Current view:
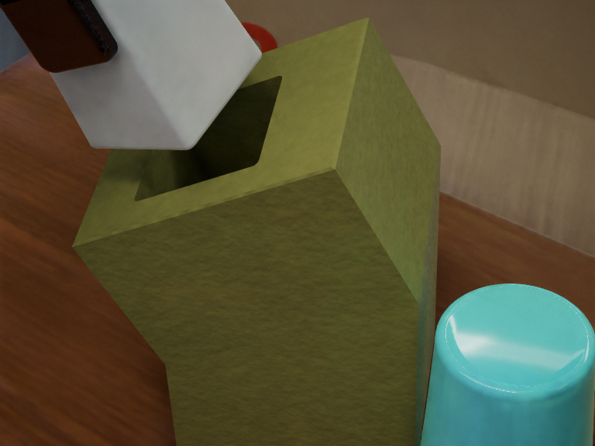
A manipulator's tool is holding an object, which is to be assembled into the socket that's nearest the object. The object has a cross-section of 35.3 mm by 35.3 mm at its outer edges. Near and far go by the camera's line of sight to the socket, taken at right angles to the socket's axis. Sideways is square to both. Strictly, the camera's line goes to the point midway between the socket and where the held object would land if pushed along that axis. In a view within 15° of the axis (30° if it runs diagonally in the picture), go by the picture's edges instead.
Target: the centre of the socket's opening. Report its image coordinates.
[209, 137]
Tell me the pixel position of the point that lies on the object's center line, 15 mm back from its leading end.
[148, 56]
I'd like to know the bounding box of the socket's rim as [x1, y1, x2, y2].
[132, 74, 283, 202]
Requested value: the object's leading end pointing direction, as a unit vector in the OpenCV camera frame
[0.43, 0.71, 0.56]
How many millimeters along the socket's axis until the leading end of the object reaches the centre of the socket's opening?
12.9 mm
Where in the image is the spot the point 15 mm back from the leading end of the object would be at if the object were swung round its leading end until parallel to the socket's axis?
[146, 56]
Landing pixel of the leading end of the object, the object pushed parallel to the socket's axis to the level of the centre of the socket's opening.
[203, 140]
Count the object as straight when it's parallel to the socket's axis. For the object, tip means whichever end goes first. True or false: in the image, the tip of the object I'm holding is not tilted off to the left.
False
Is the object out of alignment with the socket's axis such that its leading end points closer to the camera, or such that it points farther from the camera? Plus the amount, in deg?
1° farther
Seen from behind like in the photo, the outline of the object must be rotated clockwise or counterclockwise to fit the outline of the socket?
counterclockwise
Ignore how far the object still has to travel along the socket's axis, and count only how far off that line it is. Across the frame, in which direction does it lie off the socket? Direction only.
left
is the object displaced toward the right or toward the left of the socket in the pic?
toward the left
